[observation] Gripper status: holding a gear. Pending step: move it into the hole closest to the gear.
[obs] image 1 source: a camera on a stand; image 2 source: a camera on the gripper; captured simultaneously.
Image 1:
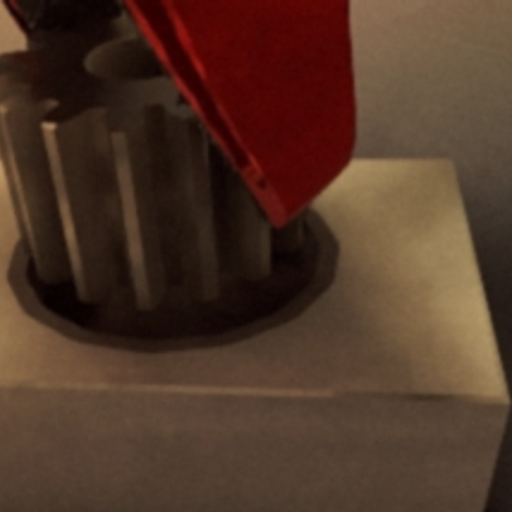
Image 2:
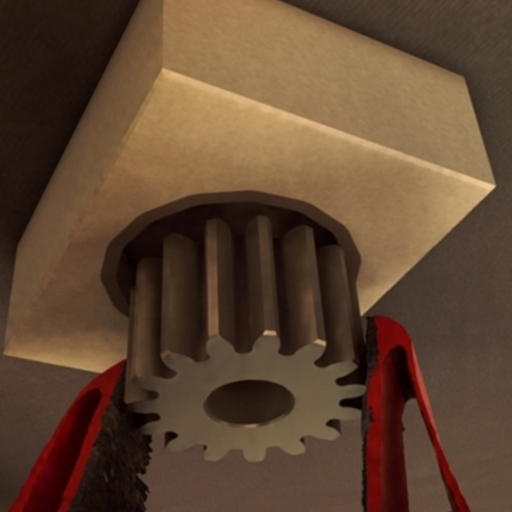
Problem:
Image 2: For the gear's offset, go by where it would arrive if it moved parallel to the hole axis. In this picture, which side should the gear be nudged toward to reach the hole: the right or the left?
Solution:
It should be nudged toward the left.
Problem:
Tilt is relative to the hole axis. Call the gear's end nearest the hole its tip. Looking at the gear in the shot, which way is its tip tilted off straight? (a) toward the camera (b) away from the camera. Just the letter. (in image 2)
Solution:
b
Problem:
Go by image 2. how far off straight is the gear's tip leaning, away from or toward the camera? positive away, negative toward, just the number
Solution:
+3°
